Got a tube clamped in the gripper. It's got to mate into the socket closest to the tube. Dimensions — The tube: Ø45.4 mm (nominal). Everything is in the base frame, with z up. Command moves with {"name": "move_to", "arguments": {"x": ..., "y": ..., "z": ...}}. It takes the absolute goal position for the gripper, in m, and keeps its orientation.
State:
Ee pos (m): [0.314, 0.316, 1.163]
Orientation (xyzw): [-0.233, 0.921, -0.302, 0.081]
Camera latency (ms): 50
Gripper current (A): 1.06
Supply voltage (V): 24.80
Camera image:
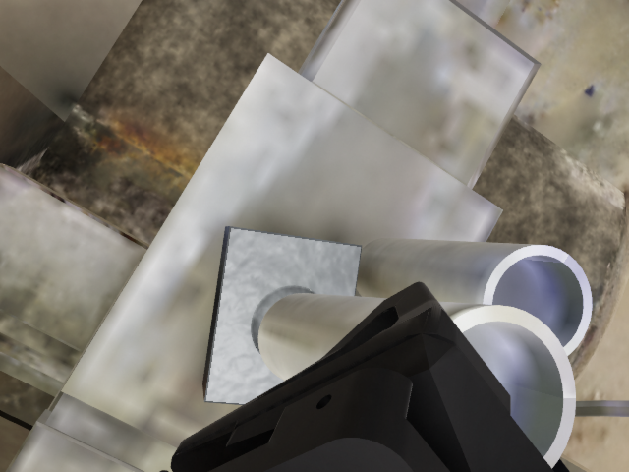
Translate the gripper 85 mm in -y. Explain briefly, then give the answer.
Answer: Now at [0.314, 0.316, 1.163]
Move by [0.000, -0.085, 0.000]
x: 0.314 + 0.000 = 0.314
y: 0.316 - 0.085 = 0.231
z: 1.163 + 0.000 = 1.163
=> {"name": "move_to", "arguments": {"x": 0.314, "y": 0.231, "z": 1.163}}
